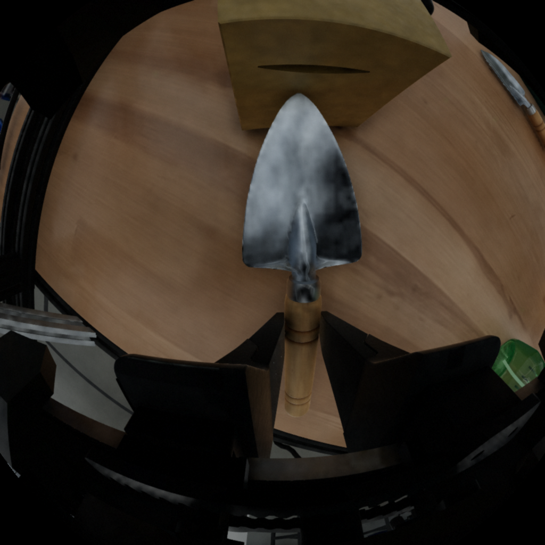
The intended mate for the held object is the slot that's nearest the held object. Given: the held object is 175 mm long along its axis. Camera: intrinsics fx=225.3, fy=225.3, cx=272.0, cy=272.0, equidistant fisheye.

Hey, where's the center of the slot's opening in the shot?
[315, 69]
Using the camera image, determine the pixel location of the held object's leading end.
[298, 92]
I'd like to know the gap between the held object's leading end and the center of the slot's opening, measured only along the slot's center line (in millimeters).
1.3
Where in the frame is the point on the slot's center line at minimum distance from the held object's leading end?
[316, 72]
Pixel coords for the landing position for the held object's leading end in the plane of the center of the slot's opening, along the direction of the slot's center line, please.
[298, 90]
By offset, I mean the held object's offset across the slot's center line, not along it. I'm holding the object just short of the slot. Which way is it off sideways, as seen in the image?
Left.
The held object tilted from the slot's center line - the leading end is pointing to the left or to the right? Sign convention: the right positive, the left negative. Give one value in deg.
+6
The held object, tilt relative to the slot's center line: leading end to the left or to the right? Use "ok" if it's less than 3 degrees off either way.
Right
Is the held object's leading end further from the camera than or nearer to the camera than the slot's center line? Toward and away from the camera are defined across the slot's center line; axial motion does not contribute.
Further
